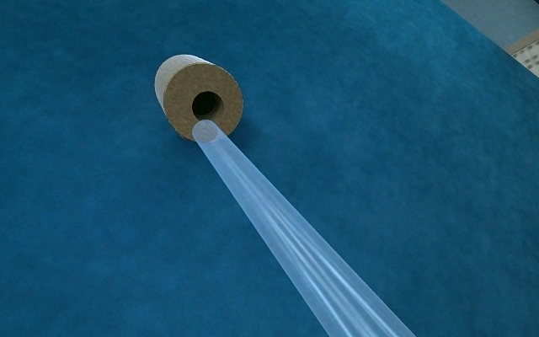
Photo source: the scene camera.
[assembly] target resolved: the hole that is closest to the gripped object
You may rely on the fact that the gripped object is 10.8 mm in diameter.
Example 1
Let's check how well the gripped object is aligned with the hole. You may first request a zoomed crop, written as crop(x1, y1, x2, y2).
crop(130, 40, 280, 190)
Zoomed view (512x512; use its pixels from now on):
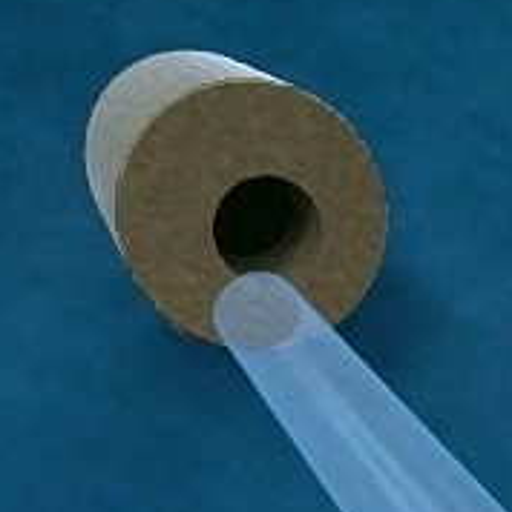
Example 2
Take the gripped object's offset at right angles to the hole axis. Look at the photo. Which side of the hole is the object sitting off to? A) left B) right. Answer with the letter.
A
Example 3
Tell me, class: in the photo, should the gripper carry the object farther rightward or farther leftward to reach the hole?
It should carry it farther rightward.
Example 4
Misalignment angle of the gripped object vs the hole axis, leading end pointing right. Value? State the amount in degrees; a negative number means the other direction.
-2
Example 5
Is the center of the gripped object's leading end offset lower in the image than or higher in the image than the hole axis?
Lower
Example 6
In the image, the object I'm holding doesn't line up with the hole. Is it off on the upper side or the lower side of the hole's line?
lower
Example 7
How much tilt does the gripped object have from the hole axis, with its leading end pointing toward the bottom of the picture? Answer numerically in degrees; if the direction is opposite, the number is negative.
-3
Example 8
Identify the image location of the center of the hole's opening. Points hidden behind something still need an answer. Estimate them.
[270, 233]
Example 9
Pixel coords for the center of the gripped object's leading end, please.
[258, 313]
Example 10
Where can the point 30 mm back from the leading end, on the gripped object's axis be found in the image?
[371, 451]
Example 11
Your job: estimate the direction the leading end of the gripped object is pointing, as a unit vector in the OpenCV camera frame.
[-0.58, -0.57, 0.58]
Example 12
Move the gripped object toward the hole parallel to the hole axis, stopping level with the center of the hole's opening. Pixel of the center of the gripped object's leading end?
[237, 286]
